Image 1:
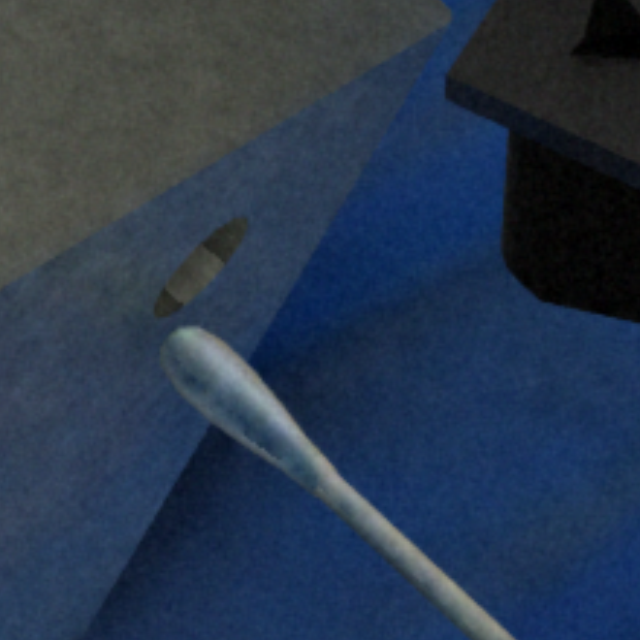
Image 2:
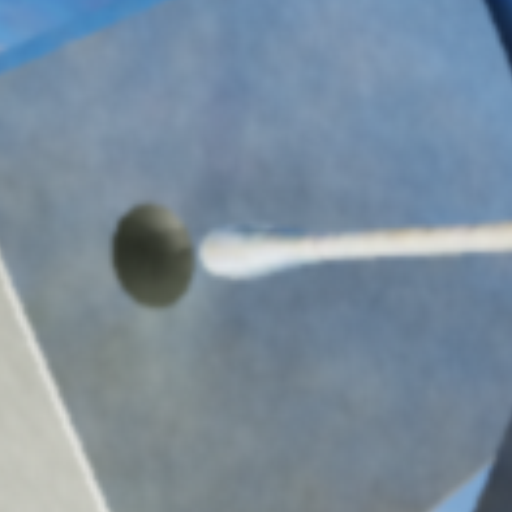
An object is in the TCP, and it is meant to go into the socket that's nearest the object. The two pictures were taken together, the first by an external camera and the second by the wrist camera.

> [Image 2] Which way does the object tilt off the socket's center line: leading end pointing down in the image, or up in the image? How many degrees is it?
6° up

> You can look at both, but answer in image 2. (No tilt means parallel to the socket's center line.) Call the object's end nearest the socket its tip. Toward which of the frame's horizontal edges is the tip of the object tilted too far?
Toward the top edge

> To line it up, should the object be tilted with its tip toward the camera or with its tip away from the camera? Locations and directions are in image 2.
Tilt it 4° with its tip toward the camera.

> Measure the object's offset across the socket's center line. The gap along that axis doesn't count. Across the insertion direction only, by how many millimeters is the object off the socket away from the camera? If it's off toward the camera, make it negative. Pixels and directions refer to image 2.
+5 mm

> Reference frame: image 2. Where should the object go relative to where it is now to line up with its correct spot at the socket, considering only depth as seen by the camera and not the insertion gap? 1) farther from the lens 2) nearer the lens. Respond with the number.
2
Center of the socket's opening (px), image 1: (200, 267)
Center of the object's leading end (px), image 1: (170, 338)
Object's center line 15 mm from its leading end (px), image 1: (326, 483)
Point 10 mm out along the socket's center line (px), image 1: (308, 368)
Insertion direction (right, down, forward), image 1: [-0.72, -0.67, 0.19]
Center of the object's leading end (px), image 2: (209, 252)
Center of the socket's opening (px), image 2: (153, 255)
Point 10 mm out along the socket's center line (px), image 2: (232, 237)
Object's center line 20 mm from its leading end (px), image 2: (367, 243)
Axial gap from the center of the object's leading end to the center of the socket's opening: 1 mm
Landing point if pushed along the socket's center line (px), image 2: (199, 254)
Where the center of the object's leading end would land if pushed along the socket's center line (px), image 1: (156, 325)

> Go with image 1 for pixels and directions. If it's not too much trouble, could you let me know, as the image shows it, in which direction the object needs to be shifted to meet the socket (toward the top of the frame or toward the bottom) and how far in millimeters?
Toward the top of the frame, 5 mm

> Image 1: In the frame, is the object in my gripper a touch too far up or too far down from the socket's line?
down
